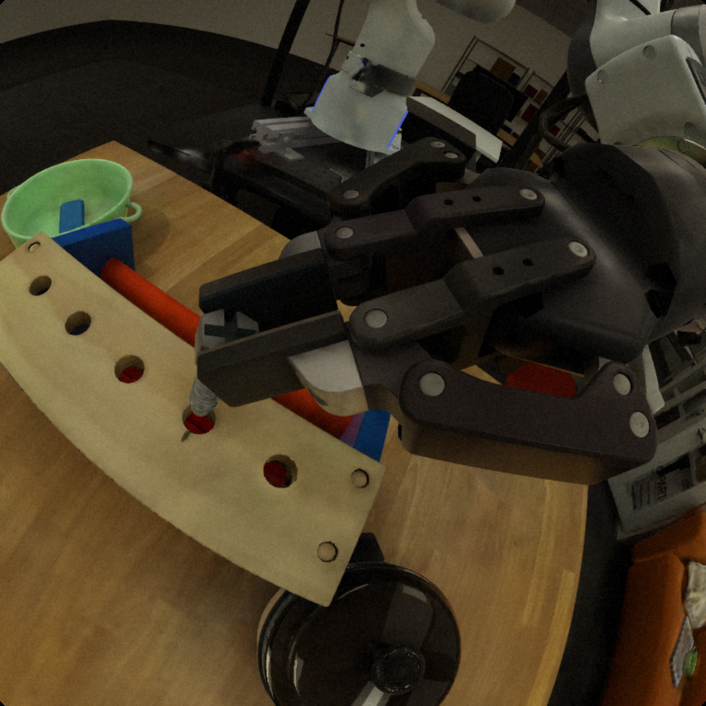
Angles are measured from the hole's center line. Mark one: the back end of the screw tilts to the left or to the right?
right
